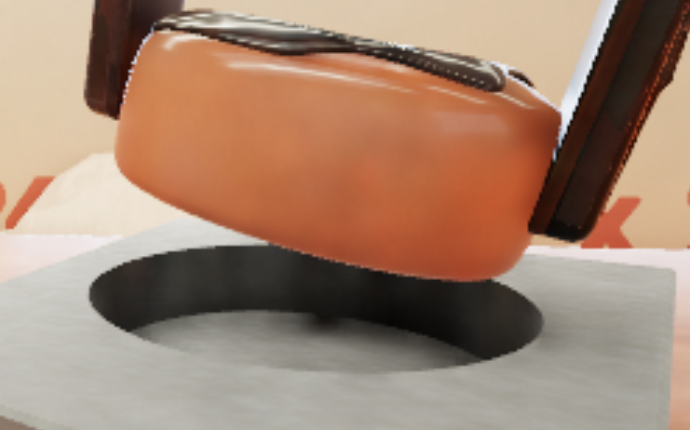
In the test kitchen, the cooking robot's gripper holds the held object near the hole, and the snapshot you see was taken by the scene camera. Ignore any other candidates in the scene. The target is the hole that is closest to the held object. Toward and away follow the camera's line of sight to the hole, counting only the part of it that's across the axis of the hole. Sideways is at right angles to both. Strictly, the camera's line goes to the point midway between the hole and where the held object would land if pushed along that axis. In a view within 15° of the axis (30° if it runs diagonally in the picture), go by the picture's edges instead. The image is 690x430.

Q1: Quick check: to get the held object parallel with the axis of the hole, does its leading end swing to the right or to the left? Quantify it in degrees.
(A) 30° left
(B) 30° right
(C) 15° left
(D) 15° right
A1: D
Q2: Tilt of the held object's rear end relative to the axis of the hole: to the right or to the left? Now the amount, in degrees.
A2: right, 15°
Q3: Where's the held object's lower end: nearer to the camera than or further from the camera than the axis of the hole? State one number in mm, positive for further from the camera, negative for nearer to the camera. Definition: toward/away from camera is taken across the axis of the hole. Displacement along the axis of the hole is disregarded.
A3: +0.1
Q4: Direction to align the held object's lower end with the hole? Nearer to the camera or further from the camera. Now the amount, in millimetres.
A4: nearer, 0.1 mm
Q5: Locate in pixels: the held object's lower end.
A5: [296, 210]
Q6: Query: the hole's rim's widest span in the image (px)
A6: 454 px
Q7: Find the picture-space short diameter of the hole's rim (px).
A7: 125 px
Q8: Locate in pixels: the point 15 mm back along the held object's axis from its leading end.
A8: [325, 116]
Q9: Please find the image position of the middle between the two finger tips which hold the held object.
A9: [308, 176]
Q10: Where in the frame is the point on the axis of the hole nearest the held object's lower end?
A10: [295, 210]
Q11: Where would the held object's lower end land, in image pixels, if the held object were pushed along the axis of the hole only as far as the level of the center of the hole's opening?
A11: [294, 291]
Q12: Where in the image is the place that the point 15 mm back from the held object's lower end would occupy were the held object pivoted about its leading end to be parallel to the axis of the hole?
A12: [298, 113]
